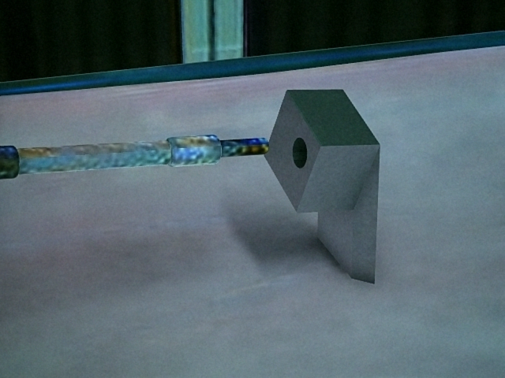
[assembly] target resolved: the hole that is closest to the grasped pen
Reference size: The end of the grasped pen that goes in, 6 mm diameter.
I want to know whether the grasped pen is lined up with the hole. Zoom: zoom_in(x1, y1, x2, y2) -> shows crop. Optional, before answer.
zoom_in(180, 40, 340, 200)
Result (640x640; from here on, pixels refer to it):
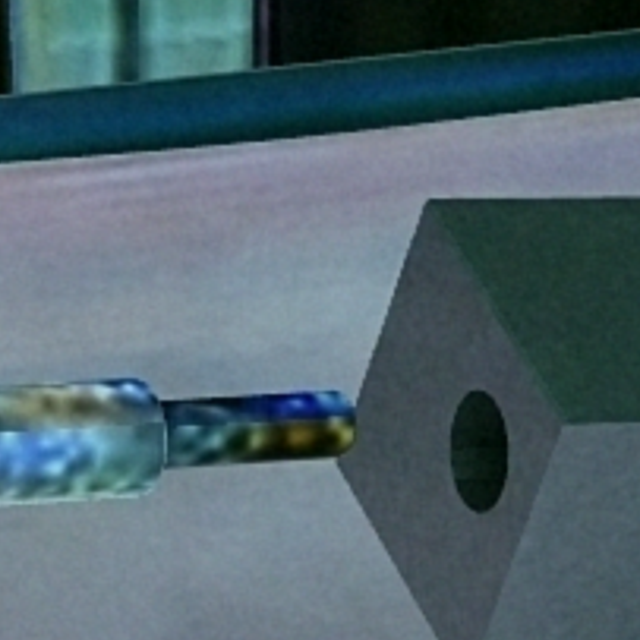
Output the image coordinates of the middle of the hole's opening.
(478, 451)
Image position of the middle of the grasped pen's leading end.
(346, 423)
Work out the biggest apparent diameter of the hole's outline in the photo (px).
124
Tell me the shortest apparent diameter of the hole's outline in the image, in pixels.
59
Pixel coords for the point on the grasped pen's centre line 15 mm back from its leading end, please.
(191, 433)
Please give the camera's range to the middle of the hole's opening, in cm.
47.7 cm
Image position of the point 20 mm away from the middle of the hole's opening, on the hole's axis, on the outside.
(278, 457)
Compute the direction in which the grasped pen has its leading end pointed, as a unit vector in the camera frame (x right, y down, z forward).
[0.90, -0.07, 0.43]
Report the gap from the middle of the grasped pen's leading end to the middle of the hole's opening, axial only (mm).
14.6
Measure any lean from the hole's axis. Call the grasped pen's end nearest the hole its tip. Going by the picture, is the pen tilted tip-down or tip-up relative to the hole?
tip-up
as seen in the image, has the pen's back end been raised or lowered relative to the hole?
it's been lowered.
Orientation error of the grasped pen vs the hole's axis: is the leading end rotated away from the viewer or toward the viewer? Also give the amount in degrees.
1° toward
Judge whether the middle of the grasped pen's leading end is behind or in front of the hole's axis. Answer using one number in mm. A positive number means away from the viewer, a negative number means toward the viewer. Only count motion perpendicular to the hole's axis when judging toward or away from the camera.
-2.7
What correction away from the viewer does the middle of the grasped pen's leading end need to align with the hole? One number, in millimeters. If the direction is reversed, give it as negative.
2.7
